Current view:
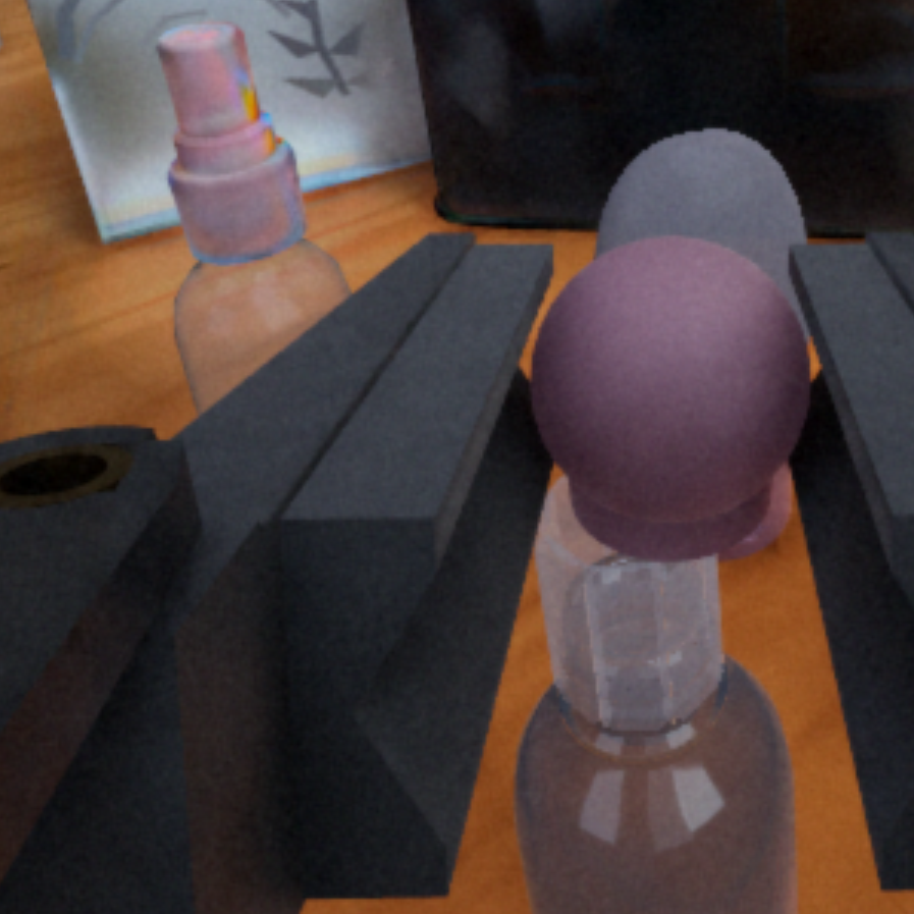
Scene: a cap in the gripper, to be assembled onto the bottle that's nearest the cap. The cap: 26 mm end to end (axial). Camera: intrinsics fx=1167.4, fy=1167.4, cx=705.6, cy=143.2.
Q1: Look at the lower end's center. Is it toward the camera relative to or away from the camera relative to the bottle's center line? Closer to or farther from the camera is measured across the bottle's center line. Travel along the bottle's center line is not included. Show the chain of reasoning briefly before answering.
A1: Lower end at [671, 489], bottle at [624, 508]
Gap along the axis ≈ 4.5 mm
Pushed straight on, it lands at [674, 525]
Its miss has a component of 23.2 px toward the camera
Scale that way ≈ 7.23 px/mm
Offset = 23.2 / 7.23 = 3.2 mm
=> Toward
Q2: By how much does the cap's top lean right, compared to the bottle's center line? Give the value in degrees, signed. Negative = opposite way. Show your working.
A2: Lower end at [671, 489]
20 mm back along its center line: [671, 310]
If it were straight, that would be at [656, 312]
The difference has a component of 15.1 px right
At about 11.34 px/mm, that's 15.1 / 11.34 = 1.3 mm
Its top leans asin(1.3 / 20) = 4° that way, so its lower end points left
=> 4
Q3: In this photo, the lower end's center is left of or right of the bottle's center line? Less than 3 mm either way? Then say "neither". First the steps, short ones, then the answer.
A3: Lower end at [671, 489], bottle at [624, 508]
Gap along the axis ≈ 4.5 mm
Pushed straight on, it lands at [674, 525]
Its miss has a component of 48.0 px right
Scale that way ≈ 10.22 px/mm
Offset = 48.0 / 10.22 = 4.7 mm
=> Right
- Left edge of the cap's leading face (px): [569, 495]
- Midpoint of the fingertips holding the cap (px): [671, 353]
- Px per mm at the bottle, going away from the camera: 7.1
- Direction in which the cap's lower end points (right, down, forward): [-0.01, 0.91, 0.41]
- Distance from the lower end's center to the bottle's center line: 5.7 mm
